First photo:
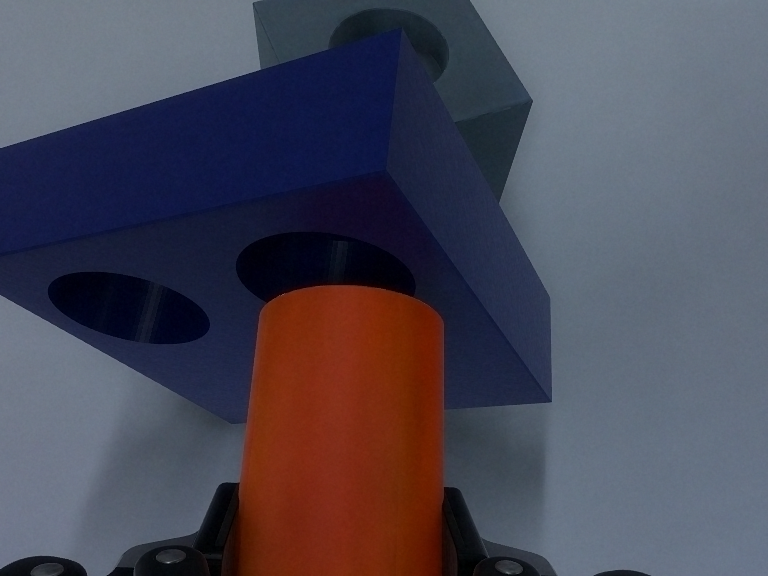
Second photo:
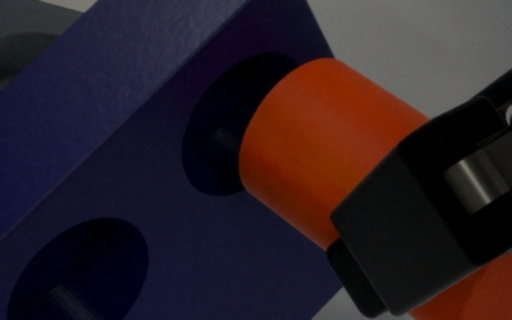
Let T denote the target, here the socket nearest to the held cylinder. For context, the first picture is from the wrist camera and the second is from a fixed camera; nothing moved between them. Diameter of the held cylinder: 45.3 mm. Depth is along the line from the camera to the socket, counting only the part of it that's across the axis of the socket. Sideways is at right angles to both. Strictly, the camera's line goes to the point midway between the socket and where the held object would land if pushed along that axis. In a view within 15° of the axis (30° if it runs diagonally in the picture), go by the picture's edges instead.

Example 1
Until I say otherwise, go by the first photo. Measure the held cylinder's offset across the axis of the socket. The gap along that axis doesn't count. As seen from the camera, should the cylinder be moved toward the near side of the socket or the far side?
far
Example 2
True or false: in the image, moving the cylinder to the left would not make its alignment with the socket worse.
True
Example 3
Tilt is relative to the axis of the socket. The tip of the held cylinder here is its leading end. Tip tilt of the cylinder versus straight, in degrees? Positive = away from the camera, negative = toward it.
-3°
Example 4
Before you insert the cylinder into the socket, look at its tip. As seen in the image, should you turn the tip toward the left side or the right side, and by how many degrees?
The right side, 3 degrees
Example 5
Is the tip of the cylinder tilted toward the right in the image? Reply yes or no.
no
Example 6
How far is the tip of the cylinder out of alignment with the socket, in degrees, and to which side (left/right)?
3 degrees, left
